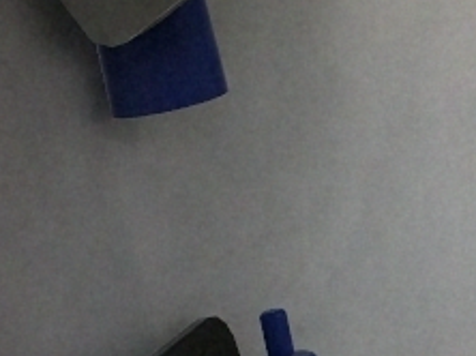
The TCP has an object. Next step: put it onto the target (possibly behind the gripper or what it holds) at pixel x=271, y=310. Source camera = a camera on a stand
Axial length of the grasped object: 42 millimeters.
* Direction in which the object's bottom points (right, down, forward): [0.21, 0.95, 0.22]
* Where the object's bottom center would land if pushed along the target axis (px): (222, 317)

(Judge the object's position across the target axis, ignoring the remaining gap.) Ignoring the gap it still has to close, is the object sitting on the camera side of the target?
No
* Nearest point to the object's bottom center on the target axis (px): (220, 94)
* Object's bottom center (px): (170, 102)
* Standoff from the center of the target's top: 35.5 mm

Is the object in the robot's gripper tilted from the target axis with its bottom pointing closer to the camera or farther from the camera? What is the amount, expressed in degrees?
0.0°
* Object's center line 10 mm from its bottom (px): (155, 41)
